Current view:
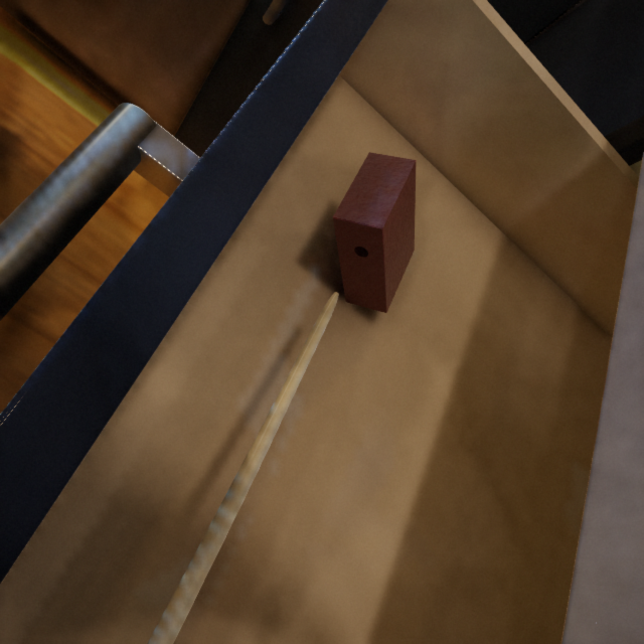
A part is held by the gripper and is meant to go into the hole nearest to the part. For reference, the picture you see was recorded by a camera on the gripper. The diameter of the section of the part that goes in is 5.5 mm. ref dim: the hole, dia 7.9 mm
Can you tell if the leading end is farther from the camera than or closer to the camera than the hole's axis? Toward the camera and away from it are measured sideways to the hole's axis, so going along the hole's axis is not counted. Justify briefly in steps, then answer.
Leading end at x=336, y=293, hole at x=361, y=251
Gap along the axis ≈ 32.4 mm
Pushed straight in, it lands at x=360, y=246
Its miss has a component of 4.5 px closer to the camera
Scale that way ≈ 1.17 px/mm
Offset = 4.5 / 1.17 = 3.8 mm
Final answer: Closer
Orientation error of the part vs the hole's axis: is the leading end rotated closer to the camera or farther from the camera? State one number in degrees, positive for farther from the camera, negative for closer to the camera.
16
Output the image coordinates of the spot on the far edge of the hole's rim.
x=359, y=255
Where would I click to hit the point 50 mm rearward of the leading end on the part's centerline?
x=301, y=362
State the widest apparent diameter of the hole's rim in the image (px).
15 px
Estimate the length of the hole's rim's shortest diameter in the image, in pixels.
9 px
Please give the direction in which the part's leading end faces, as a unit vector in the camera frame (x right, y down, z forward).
[0.32, -0.63, 0.70]
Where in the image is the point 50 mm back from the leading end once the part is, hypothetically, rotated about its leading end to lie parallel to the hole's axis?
x=294, y=377
